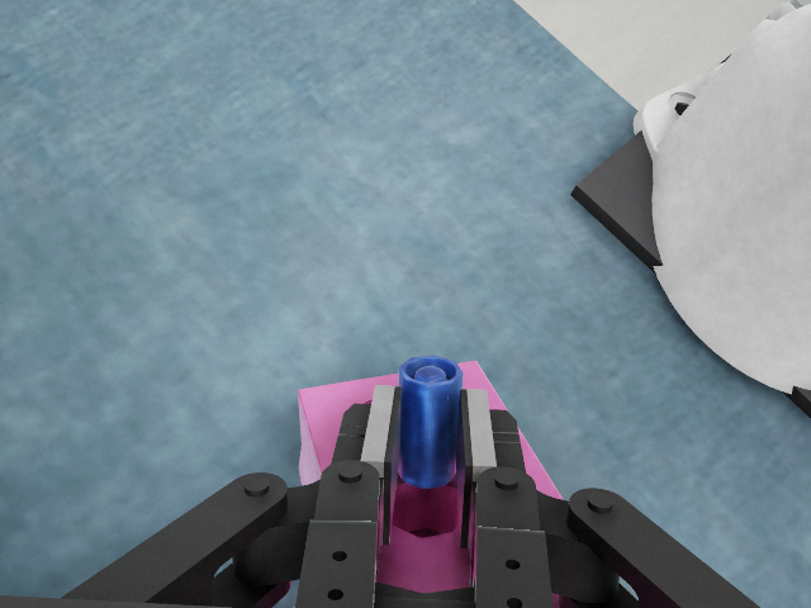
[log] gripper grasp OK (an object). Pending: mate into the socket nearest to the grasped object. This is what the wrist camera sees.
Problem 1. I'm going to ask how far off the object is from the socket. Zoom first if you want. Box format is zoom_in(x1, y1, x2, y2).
zoom_in(260, 320, 540, 600)
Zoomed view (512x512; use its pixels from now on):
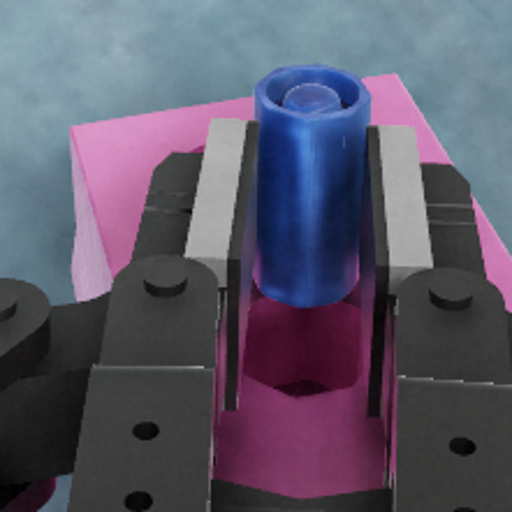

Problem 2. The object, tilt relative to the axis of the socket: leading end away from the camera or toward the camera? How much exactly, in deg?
toward, 8 deg

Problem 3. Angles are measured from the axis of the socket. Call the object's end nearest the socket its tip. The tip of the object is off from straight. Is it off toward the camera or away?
toward

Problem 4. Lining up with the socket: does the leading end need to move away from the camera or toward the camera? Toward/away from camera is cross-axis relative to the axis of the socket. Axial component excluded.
toward

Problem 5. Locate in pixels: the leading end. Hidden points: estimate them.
(304, 276)

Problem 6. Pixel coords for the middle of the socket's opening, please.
(304, 341)

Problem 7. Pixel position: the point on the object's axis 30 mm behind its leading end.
(312, 96)

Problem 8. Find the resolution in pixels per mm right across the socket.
7.1

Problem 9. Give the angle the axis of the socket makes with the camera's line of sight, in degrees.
45 deg

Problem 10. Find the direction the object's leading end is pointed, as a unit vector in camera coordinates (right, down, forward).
[-0.03, 0.92, 0.40]

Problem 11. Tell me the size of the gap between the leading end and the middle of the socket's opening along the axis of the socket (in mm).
1 mm

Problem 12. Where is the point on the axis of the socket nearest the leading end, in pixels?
(304, 333)
